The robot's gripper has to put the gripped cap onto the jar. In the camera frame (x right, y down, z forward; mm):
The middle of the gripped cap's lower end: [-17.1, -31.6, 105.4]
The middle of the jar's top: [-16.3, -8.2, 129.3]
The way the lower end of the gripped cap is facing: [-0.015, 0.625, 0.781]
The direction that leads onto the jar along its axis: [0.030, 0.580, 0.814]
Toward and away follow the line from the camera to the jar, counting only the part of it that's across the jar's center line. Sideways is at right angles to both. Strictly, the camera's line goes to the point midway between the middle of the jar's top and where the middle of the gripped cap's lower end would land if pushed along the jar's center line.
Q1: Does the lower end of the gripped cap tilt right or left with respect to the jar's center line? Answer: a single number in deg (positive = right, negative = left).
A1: -3
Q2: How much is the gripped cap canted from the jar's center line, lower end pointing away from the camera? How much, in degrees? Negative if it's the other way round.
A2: -3
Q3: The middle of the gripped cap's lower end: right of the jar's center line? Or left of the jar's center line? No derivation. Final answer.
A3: right
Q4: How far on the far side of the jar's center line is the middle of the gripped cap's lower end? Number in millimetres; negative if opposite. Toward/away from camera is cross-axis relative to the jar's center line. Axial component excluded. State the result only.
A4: 5.0
